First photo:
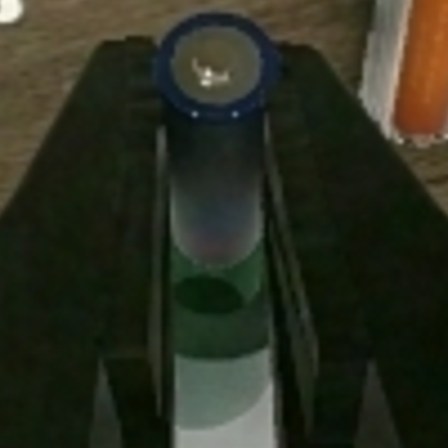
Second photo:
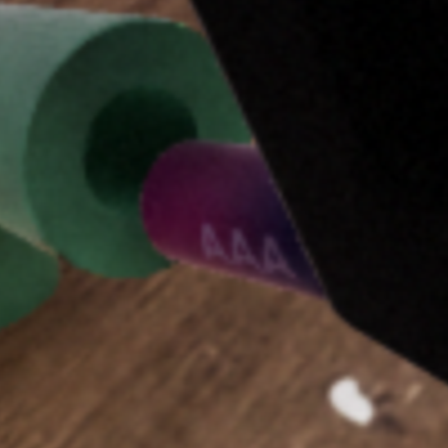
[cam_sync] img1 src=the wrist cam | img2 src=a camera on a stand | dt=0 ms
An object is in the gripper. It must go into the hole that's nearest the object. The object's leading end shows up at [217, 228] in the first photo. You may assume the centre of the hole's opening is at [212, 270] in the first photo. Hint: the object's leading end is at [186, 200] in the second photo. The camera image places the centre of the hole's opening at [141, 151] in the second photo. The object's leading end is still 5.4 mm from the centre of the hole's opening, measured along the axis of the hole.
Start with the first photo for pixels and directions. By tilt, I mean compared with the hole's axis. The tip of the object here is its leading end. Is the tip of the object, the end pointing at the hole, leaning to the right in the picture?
Yes
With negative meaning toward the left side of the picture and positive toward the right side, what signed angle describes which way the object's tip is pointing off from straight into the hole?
+3°
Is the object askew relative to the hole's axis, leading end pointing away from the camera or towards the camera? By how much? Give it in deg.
6° away
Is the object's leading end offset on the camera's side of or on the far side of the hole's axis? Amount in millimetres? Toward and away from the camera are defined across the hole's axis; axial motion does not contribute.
3 mm to the far side
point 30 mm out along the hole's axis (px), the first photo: [234, 159]
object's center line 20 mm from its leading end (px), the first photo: [217, 167]
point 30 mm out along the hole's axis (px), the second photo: [434, 242]
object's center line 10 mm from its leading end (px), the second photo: [275, 215]
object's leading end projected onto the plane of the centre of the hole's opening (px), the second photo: [148, 187]
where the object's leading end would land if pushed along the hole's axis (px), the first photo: [213, 245]
